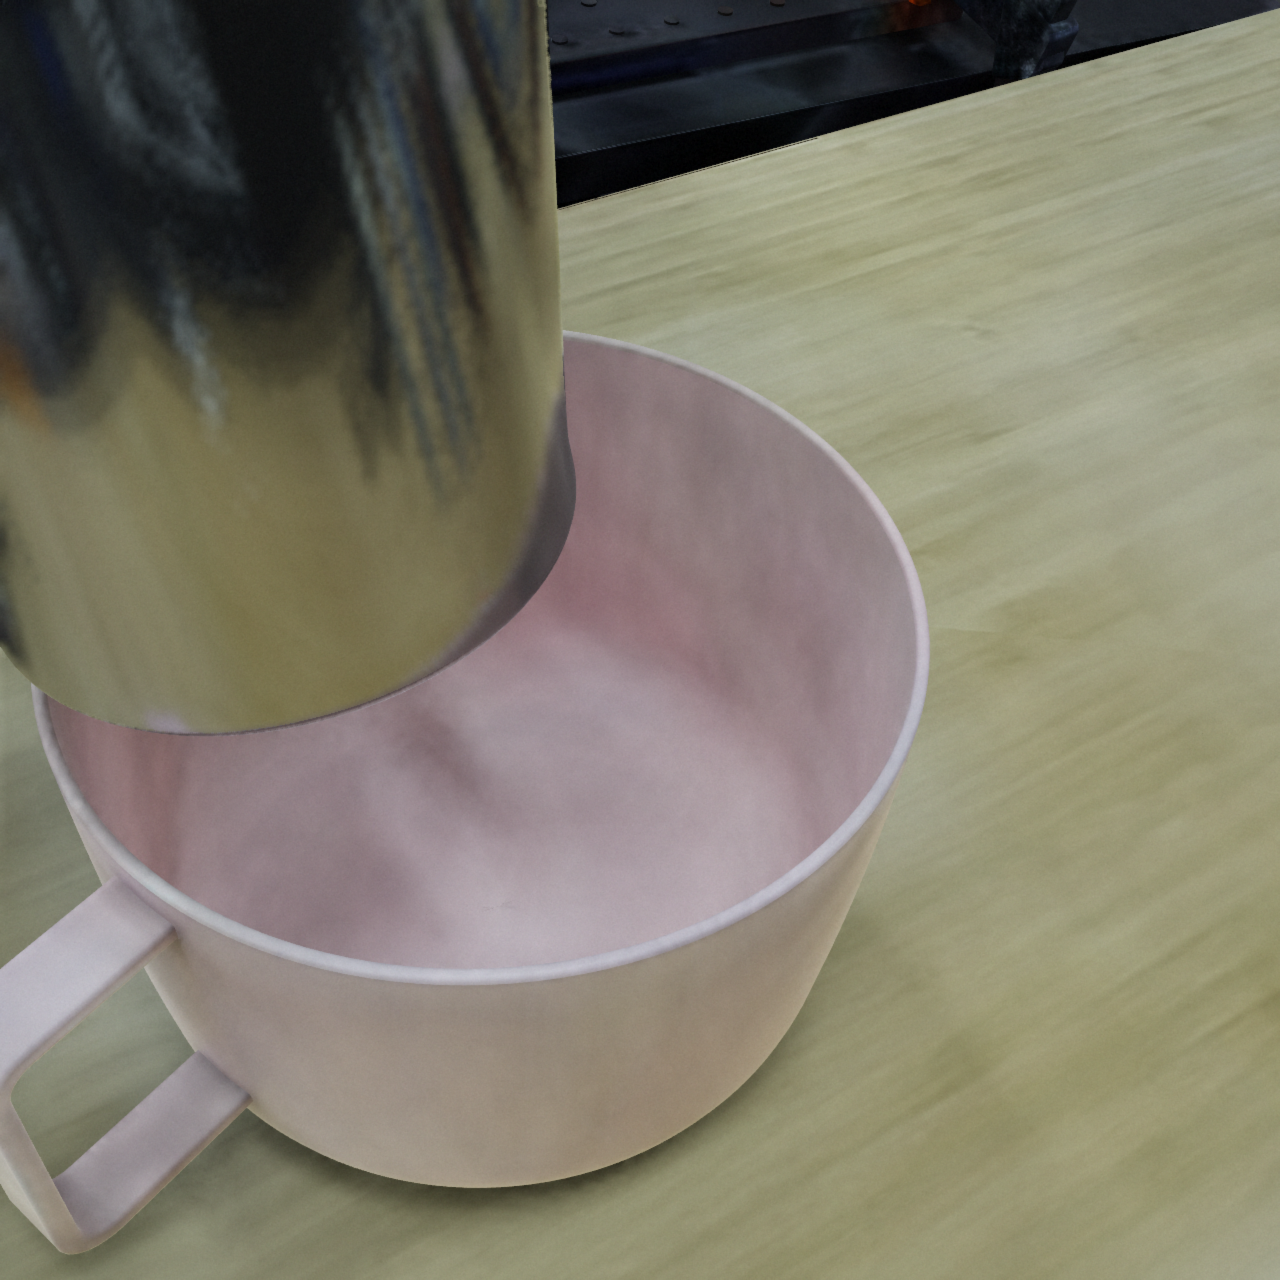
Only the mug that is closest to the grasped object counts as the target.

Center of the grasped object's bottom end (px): (290, 529)
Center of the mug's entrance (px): (490, 590)
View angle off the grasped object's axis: 53°
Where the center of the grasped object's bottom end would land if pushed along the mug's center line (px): (305, 616)
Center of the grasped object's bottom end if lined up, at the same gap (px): (487, 504)
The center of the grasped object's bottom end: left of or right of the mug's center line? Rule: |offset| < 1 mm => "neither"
Left
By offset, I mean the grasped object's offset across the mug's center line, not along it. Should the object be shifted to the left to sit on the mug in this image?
No
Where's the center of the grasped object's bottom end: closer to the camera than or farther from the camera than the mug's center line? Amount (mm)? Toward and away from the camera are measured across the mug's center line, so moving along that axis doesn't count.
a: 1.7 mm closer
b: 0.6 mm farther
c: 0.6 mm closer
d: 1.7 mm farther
a
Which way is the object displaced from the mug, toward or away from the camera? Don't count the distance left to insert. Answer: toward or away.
toward
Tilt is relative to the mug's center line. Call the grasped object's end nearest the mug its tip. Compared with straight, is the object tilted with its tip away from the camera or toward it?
It's tilted with its tip toward the camera.
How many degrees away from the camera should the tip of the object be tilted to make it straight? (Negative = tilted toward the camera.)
5°
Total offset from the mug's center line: 25.9 mm
